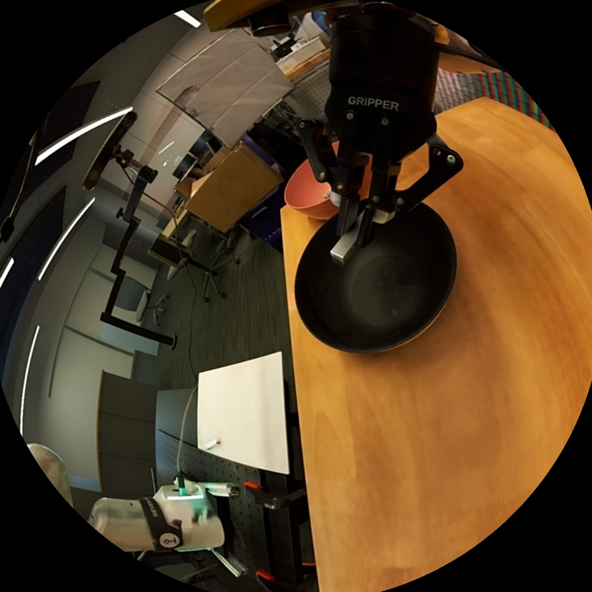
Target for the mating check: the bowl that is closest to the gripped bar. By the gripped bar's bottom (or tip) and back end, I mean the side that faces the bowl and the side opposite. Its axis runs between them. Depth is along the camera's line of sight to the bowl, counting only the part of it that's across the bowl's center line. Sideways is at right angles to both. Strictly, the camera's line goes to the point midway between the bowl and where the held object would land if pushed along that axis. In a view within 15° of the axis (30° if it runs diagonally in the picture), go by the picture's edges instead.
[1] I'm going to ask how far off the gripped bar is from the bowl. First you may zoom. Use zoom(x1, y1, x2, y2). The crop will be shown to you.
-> zoom(210, 130, 500, 420)
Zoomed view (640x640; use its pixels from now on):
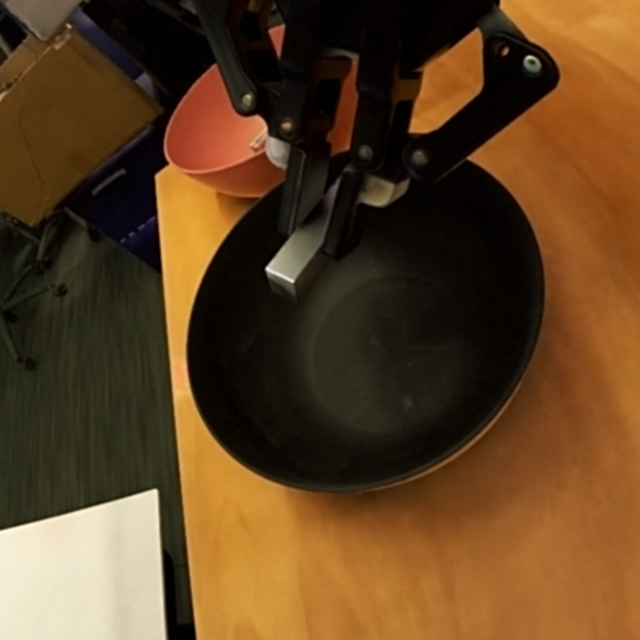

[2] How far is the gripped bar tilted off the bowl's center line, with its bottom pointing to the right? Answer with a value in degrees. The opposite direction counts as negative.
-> -19

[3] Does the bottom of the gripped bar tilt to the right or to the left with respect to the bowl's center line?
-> left

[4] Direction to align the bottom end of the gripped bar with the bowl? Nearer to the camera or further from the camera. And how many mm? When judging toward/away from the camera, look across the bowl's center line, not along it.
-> nearer, 11.2 mm

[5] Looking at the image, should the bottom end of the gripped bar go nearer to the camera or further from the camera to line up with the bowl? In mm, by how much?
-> nearer, 11.2 mm

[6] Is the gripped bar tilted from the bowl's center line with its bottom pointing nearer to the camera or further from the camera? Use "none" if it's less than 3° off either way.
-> further

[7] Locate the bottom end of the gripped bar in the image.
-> (323, 247)

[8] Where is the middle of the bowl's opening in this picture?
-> (340, 287)

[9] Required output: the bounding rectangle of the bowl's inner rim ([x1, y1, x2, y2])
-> [188, 145, 538, 487]

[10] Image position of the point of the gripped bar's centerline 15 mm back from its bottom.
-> (320, 224)

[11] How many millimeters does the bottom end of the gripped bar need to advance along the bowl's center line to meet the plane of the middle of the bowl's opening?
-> 13.9 mm

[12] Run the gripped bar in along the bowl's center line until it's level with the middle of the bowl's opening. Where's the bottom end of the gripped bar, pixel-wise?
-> (336, 265)
